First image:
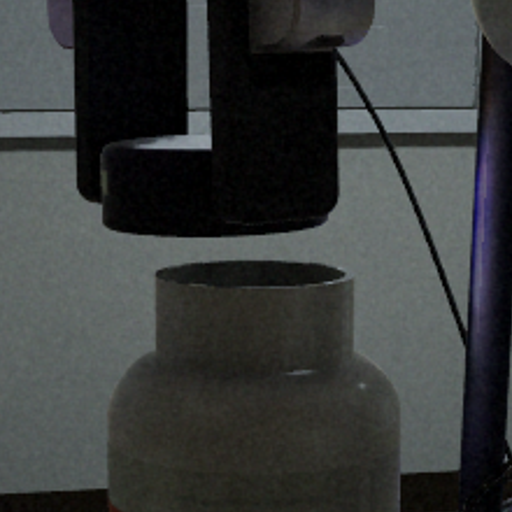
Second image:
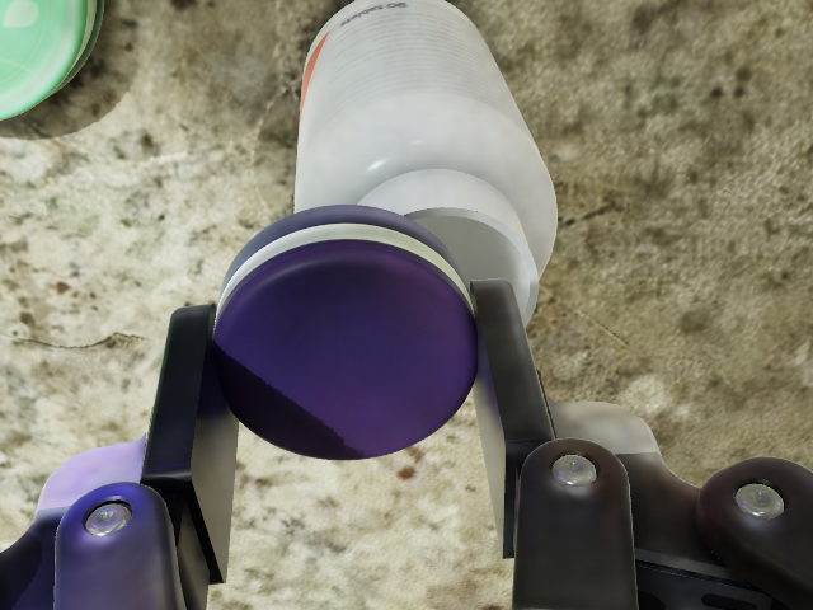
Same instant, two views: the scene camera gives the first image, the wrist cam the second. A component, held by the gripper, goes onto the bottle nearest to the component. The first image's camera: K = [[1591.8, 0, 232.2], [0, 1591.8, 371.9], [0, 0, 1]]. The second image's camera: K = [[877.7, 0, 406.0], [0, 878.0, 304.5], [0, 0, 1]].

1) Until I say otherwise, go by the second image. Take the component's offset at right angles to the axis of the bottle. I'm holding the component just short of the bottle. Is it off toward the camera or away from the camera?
It's off toward the camera.
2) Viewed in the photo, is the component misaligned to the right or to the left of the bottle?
Left
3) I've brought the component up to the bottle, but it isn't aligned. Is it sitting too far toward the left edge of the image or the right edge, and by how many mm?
The left edge, 16 mm
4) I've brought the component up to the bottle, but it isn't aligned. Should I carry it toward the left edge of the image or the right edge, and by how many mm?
The right edge, 16 mm
